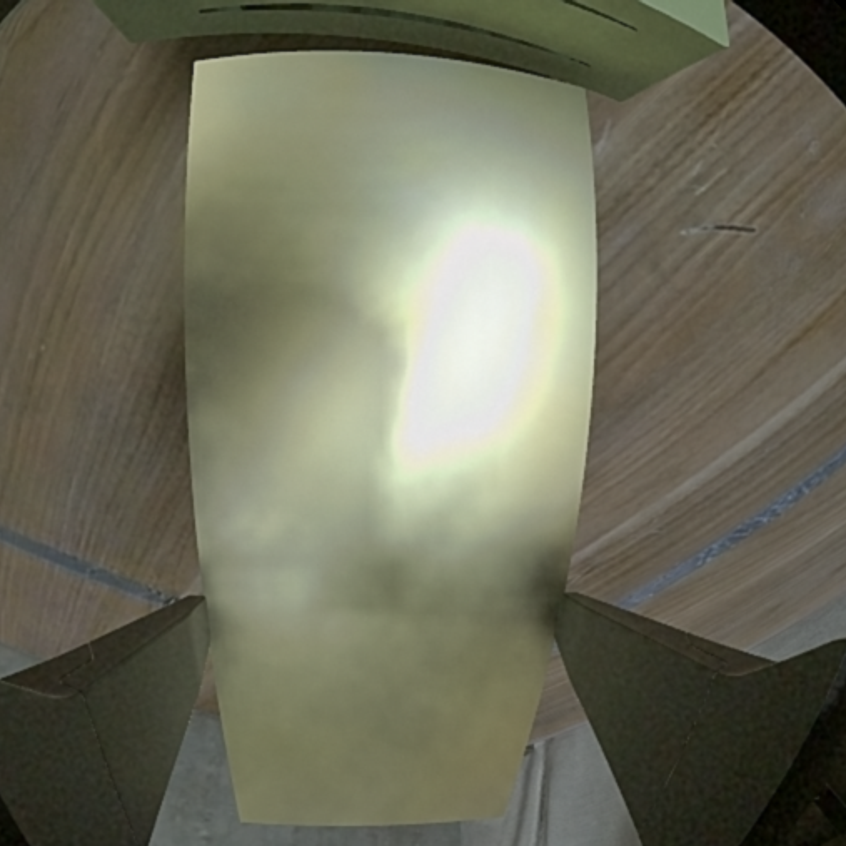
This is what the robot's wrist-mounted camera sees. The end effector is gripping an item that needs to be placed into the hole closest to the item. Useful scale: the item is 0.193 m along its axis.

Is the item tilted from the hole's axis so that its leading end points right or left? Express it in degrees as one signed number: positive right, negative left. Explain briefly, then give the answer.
Leading end at [398, 54]
50 mm back along its center line: [401, 276]
If it were straight, that would be at [374, 276]
The difference has a component of 26.3 px right
At about 5.33 px/mm, that's 26.3 / 5.33 = 4.9 mm
Its back end leans asin(4.9 / 50) = 6° that way, so its leading end points left
Final answer: -6

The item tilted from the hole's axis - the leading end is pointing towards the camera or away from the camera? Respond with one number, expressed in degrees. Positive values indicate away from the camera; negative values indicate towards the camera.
+5
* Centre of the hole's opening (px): [402, 15]
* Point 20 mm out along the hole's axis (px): [394, 90]
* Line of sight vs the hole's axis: 56°
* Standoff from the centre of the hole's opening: 10.3 mm
